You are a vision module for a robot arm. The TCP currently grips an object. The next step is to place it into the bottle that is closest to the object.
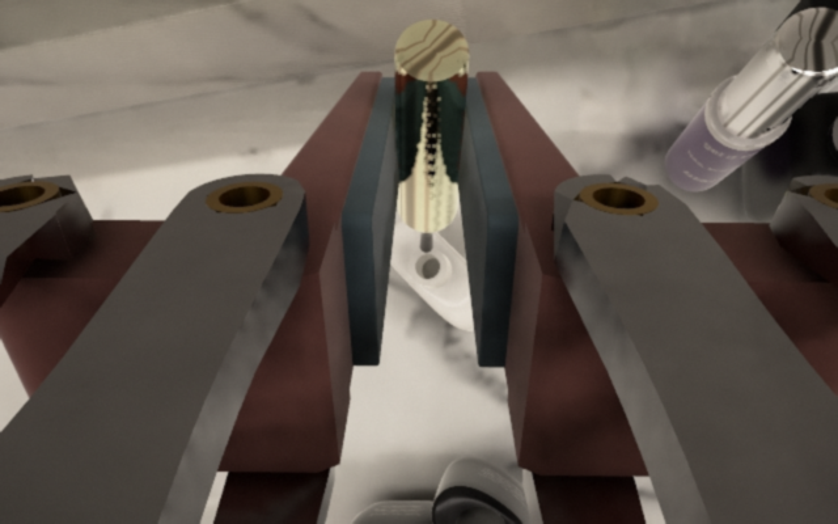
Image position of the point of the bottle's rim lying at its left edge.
[415, 266]
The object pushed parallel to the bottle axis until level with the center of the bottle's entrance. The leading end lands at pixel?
[426, 246]
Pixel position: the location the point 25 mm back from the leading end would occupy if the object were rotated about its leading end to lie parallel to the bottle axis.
[408, 231]
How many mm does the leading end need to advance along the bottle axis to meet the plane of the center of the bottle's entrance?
Can't tell exactly when looking along the axis: roughly 0 to 14 mm. A look from the side would settle it.
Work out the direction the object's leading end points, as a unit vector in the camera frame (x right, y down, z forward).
[0.00, 0.26, 0.97]
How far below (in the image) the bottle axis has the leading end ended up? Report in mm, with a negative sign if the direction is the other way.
-5.9
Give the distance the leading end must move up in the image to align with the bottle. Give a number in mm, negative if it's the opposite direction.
-5.9
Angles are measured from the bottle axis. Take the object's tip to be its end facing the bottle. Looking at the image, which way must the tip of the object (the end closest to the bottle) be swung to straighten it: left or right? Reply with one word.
right
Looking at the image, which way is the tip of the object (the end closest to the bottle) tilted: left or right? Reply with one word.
left
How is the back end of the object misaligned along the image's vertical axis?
Tilted up
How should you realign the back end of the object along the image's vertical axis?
Tilt it down
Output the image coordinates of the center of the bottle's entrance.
[427, 266]
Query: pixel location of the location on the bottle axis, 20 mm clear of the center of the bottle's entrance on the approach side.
[413, 258]
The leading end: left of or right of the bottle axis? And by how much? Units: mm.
0.2 mm left
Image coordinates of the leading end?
[426, 245]
